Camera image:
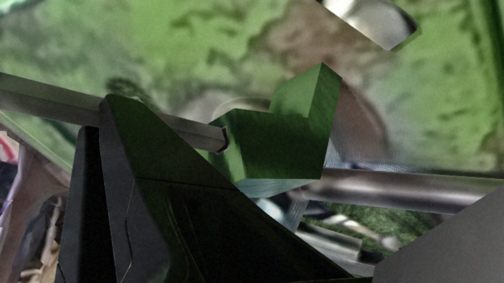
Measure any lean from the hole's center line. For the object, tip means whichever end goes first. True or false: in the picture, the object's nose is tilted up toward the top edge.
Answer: False
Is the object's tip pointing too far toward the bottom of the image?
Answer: Yes
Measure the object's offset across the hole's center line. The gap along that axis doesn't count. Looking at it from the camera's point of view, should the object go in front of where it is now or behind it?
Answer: behind
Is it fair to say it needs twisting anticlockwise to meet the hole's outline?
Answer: No
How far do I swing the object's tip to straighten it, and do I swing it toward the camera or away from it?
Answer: 5°, toward the camera
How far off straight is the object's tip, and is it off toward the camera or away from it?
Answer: 5°, away from the camera
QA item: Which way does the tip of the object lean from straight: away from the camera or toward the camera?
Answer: The tip leans 5° away from the camera.
